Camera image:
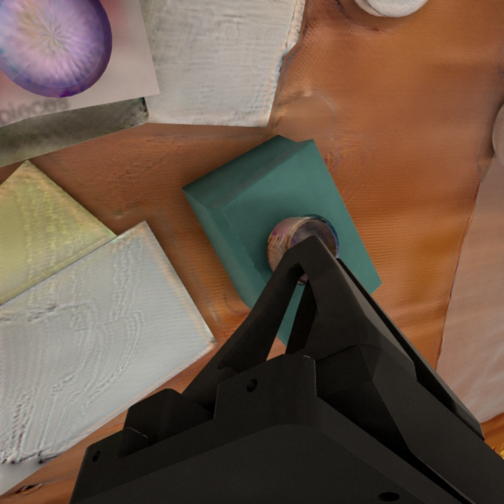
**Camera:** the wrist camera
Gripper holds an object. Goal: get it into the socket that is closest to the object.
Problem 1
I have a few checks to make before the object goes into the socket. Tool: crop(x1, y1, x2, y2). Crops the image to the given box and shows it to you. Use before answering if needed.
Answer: crop(160, 150, 370, 360)
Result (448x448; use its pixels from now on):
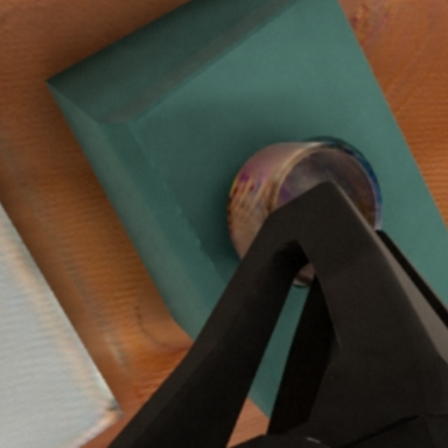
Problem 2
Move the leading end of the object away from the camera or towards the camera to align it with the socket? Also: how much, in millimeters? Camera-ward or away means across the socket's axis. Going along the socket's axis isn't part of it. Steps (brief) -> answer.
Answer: Leading end at x=285, y=212, socket at x=323, y=214
Gap along the axis ≈ 5.5 mm
Pushed straight in, it lands at x=268, y=210
Its miss has a component of 54.4 px towards the camera
Scale that way ≈ 3.99 px/mm
Offset = 54.4 / 3.99 = 13.6 mm
=> Away, 13.6 mm
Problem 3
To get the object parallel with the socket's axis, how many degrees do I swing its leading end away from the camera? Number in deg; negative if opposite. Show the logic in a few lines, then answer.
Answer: Leading end at x=285, y=212
10 mm back along its center line: x=318, y=214
If it were straight, that would be at x=318, y=214
The difference has a component of 0.1 px away from the camera
At about 4.28 px/mm, that's 0.1 / 4.28 = 0.0 mm
Its rear end leans asin(0.0 / 10) = 0° that way
=> 0
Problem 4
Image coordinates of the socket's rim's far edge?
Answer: x=382, y=219
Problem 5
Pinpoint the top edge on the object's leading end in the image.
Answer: x=291, y=142
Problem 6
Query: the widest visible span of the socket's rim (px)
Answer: 157 px
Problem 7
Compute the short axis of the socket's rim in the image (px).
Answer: 123 px
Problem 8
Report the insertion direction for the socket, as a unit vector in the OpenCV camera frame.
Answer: [-0.52, -0.05, 0.85]
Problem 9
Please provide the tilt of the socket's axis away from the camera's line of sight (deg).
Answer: 39°
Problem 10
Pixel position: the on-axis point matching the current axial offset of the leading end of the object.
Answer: x=340, y=215
